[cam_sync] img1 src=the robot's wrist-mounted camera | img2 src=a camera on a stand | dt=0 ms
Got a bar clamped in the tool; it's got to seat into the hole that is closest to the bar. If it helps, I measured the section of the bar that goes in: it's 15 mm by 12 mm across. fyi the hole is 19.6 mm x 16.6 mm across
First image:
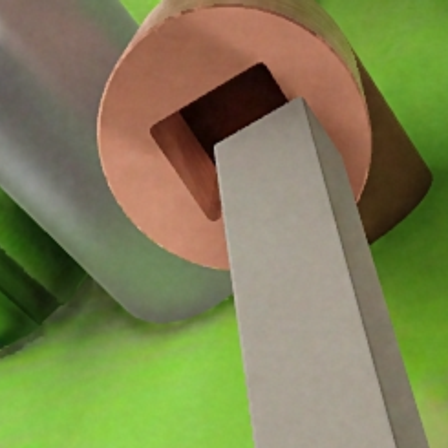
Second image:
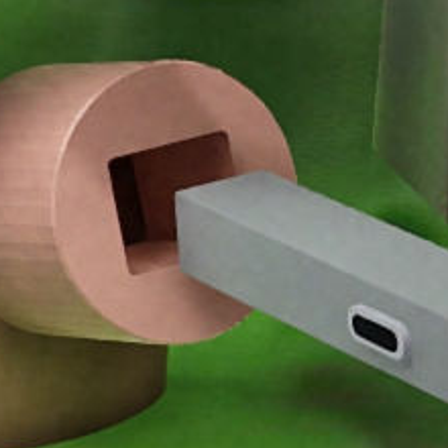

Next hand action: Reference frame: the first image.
Swing the bar's tail end 5° to the left and 12° toward the top of the picture, pivoting on its leading end. Shift the bar 6.0 mm to the left. Then push it straight in.
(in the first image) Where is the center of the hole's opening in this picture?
[236, 143]
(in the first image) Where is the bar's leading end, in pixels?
[278, 151]
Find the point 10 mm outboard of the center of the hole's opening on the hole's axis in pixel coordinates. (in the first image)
[233, 160]
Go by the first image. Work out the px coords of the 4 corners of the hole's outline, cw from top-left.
[146, 128], [262, 59], [323, 158], [211, 223]
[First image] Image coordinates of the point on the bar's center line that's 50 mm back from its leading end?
[319, 339]
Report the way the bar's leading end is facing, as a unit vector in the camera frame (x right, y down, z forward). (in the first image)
[-0.22, -0.58, 0.79]
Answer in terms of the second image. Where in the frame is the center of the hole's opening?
[178, 202]
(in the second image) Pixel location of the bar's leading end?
[221, 220]
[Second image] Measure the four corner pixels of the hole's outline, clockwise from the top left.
[106, 159], [226, 129], [248, 244], [129, 277]
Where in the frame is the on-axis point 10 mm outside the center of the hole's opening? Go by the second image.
[214, 203]
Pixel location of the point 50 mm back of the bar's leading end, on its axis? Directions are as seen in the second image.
[423, 313]
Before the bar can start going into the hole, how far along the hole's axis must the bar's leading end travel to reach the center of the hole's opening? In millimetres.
2.2 mm
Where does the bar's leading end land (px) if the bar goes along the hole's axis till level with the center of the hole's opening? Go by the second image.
[213, 219]
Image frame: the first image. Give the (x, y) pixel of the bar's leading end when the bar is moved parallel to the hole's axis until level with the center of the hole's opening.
[278, 147]
